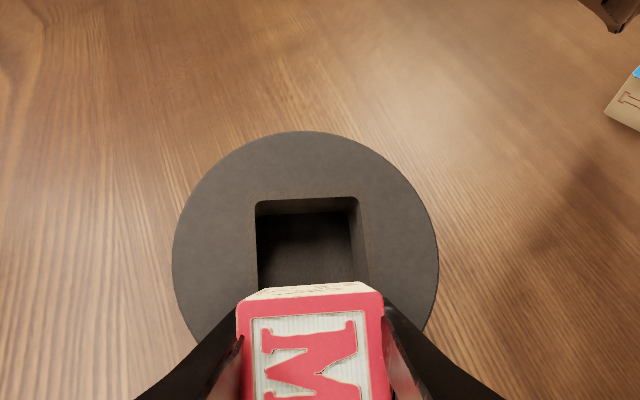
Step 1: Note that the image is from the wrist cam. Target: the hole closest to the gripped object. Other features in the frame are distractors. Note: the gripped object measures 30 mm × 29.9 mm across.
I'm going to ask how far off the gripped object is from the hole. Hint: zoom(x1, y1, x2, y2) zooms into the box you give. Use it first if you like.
zoom(160, 20, 540, 400)
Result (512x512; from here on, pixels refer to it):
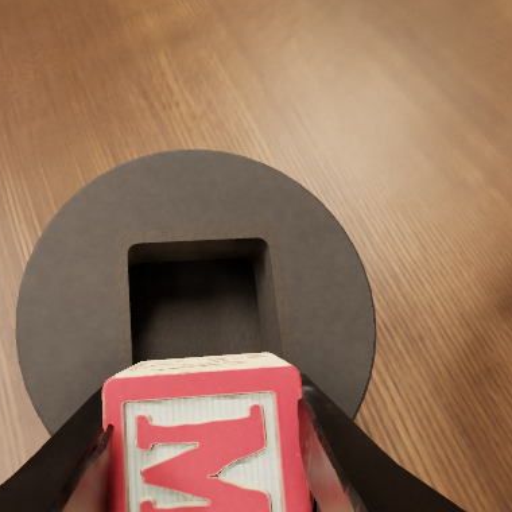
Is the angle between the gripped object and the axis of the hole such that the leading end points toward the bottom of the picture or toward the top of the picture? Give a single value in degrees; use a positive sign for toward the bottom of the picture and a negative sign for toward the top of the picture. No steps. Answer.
-9
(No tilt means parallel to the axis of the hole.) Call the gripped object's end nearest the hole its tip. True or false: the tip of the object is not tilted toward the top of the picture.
False
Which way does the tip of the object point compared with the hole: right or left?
Right
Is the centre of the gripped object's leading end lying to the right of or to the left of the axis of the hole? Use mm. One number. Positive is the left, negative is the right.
+0.2
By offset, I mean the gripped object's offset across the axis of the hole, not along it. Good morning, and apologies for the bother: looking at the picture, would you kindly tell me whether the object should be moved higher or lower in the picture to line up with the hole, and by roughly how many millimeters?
Higher, by 26.8 mm
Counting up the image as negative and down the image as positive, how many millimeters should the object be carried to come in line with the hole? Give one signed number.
-26.8 mm
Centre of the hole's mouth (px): [205, 310]
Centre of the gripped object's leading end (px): [210, 431]
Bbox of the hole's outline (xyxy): [126, 237, 286, 394]
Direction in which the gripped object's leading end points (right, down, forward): [0.00, 0.15, 0.99]
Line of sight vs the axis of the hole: 13°
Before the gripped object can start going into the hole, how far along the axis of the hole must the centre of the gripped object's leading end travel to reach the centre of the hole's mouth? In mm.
Unclear from nearly end-on: roughly 2 to 15 mm. A side view would settle it.
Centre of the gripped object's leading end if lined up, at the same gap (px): [211, 301]
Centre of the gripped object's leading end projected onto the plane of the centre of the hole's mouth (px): [203, 429]
